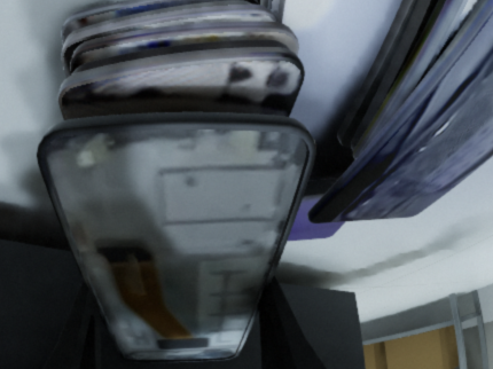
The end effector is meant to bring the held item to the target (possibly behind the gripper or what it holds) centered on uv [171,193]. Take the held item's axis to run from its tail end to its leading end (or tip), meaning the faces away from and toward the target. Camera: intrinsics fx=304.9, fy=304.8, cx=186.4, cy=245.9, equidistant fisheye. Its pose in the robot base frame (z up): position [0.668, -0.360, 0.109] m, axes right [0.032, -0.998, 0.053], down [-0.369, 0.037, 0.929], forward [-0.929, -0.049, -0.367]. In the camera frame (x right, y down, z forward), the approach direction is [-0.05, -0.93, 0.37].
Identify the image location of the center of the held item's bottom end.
(178, 289)
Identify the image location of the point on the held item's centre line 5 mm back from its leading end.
(179, 299)
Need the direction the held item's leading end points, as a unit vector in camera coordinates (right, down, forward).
[-0.04, -0.76, 0.65]
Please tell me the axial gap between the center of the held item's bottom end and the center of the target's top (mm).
36 mm
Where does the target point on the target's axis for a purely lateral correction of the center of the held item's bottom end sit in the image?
(174, 276)
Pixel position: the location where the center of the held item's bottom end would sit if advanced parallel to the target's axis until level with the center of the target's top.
(175, 216)
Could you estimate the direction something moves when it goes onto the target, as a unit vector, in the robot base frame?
[0.00, 0.00, -1.00]
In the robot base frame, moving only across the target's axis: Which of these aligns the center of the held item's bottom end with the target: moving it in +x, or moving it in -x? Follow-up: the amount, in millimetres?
+x, 21 mm
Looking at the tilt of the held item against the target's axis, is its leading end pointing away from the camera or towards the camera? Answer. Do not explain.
away
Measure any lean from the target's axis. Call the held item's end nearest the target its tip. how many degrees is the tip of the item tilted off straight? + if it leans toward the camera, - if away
-19°
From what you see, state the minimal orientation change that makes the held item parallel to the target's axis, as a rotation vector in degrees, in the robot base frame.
[1, -19, 0]
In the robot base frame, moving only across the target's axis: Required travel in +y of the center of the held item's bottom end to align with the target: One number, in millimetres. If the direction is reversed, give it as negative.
2
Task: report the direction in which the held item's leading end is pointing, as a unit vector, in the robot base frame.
[-0.32, -0.02, -0.95]
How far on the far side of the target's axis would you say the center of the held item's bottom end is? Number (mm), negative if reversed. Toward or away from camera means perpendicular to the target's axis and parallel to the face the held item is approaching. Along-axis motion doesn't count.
21
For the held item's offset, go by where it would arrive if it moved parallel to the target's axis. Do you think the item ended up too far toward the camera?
No
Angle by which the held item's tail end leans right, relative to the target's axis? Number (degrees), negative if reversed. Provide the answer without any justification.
-1
